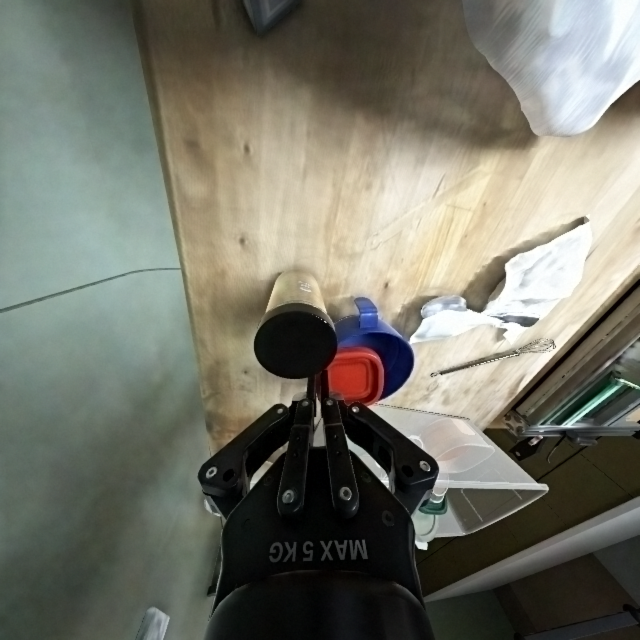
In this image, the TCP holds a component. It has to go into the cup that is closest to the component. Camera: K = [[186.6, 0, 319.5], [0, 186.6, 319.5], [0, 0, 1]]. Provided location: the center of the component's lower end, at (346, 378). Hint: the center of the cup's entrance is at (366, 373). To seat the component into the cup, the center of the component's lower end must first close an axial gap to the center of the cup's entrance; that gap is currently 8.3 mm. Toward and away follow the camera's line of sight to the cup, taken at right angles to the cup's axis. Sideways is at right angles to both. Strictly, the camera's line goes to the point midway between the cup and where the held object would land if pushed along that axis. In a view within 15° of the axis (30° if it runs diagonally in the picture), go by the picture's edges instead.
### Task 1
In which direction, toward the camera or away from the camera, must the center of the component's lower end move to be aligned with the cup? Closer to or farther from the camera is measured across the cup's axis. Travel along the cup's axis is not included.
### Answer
Away
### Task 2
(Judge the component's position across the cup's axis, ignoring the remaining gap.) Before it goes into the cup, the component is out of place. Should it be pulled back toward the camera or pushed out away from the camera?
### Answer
Pushed out
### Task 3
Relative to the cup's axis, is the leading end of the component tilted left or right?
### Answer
Right
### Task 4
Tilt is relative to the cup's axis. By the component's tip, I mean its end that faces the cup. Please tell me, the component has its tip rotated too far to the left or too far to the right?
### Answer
Too far to the right.
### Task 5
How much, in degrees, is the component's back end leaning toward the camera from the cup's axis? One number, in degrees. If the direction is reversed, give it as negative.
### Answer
10.3
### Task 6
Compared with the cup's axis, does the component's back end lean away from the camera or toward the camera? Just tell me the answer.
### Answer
Toward
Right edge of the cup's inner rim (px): (412, 356)
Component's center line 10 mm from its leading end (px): (348, 384)
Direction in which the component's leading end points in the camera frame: [-0.02, -0.34, 0.94]
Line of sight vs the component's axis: 37.9 degrees
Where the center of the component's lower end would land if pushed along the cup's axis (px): (344, 372)
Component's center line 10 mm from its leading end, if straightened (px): (348, 385)
